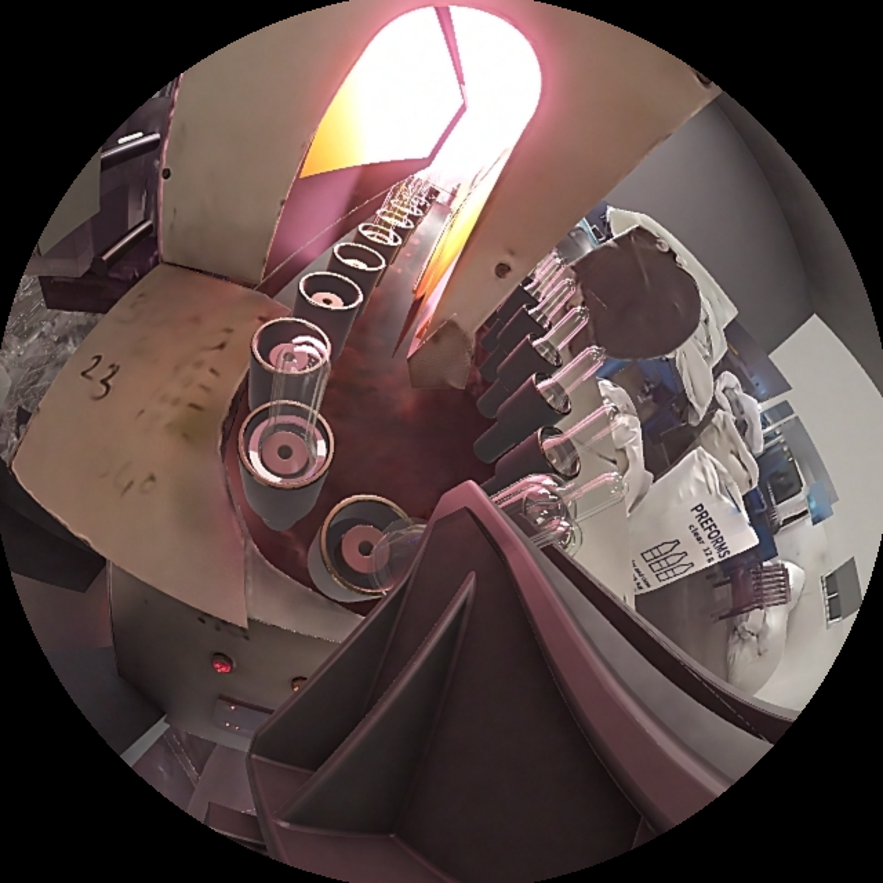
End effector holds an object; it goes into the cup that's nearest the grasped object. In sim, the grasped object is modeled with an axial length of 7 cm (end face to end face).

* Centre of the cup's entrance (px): [373, 544]
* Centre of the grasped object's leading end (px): [399, 571]
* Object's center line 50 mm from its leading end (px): [506, 525]
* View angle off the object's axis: 32°
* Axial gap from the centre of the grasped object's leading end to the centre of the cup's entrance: 4.2 mm
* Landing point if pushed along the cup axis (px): [395, 572]
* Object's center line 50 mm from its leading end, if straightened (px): [484, 536]

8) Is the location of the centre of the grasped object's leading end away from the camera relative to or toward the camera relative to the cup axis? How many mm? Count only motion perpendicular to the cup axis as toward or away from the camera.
Away, 2.2 mm

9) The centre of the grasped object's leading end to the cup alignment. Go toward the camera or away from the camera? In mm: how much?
Toward, 2.2 mm

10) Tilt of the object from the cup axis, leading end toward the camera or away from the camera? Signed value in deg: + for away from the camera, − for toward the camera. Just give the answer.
-9

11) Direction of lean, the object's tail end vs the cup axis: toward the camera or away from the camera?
Away
